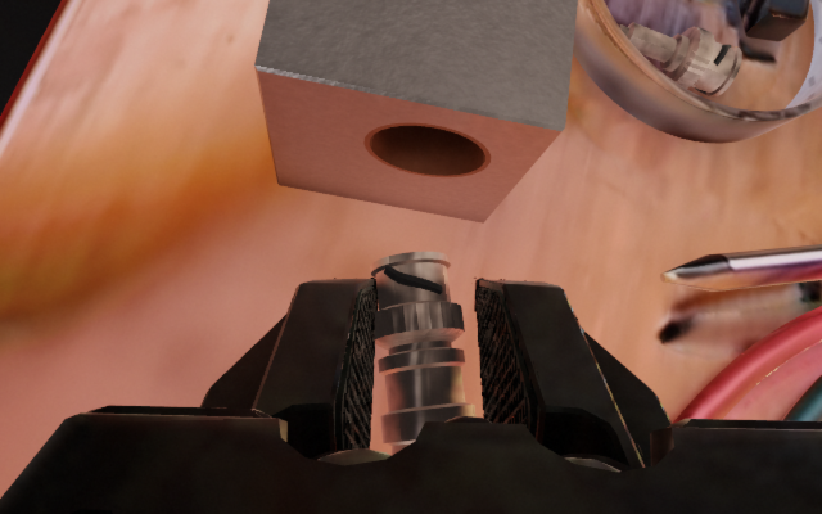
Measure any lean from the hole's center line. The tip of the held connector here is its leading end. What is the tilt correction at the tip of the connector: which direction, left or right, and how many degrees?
Right, 15°
